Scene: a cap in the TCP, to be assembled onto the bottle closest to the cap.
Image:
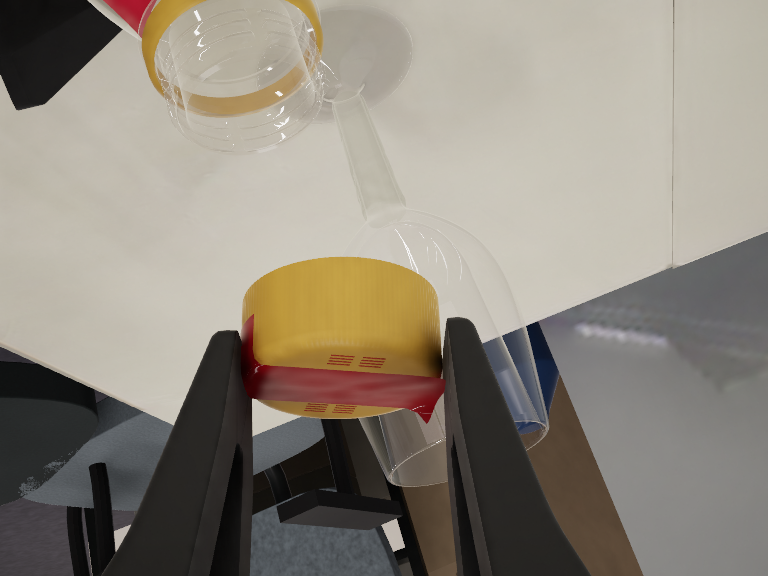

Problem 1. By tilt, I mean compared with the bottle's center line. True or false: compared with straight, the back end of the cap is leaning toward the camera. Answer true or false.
true

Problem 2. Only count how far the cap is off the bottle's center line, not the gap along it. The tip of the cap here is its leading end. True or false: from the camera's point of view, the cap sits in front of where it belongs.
False
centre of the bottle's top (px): [252, 108]
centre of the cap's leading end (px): [341, 307]
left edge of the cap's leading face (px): [244, 314]
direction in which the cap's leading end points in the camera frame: [-0.04, -0.87, 0.49]
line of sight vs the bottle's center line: 49.7 degrees
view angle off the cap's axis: 61.7 degrees
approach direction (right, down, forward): [-0.28, -0.85, 0.45]
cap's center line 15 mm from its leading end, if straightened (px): [367, 397]
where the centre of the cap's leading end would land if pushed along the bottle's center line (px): [284, 118]
